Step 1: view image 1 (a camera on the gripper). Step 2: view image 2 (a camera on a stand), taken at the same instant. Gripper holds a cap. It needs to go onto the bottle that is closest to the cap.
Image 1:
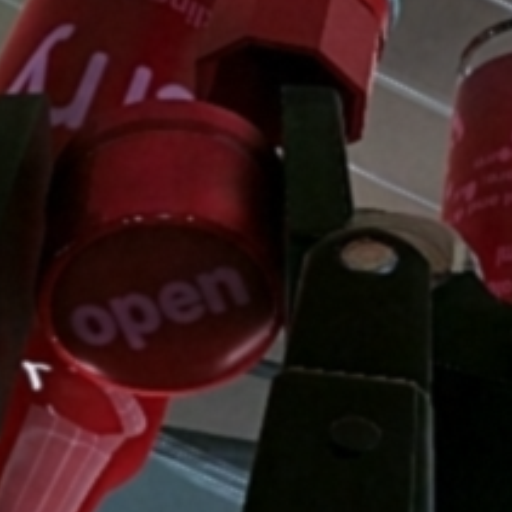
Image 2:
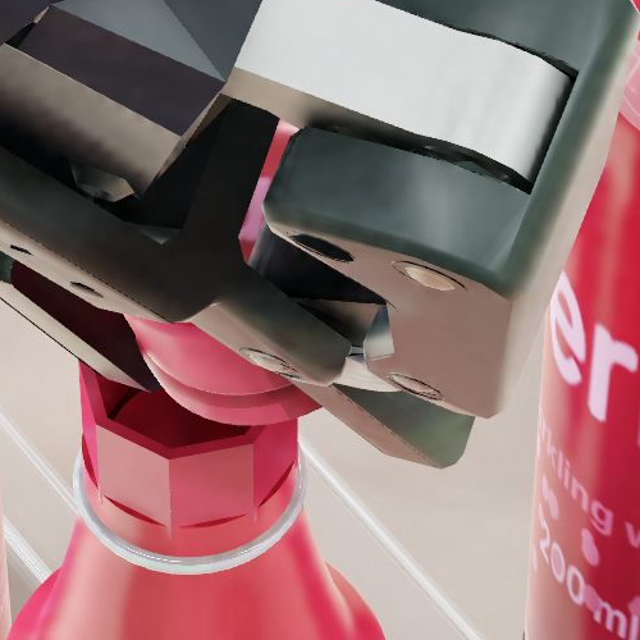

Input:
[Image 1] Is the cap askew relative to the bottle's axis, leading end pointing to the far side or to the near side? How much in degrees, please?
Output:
Far side, 15 degrees
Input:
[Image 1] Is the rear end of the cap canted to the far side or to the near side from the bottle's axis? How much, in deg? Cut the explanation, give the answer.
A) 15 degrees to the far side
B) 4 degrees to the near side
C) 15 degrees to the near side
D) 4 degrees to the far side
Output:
C
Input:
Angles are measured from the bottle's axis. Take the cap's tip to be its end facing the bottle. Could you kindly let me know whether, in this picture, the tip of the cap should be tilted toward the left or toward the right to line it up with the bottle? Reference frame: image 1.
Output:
The tip should be tilted toward the right.
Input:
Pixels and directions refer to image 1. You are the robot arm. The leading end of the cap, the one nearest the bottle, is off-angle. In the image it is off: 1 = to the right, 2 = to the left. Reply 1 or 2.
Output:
2
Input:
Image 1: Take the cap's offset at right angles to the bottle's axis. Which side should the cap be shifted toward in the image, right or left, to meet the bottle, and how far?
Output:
Right, 9.8 mm
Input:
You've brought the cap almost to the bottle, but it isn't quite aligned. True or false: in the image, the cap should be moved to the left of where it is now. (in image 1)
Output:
False
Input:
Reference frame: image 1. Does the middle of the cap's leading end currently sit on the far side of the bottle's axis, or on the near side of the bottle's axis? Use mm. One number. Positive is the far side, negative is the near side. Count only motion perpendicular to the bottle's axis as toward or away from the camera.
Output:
+3.4
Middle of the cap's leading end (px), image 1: (169, 195)
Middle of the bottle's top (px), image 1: (278, 100)
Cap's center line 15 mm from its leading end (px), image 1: (163, 292)
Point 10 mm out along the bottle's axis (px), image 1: (262, 164)
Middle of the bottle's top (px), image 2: (187, 372)
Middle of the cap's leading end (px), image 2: (275, 306)
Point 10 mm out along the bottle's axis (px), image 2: (185, 314)
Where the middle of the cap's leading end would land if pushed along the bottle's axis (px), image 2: (276, 399)
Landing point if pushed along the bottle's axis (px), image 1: (202, 94)
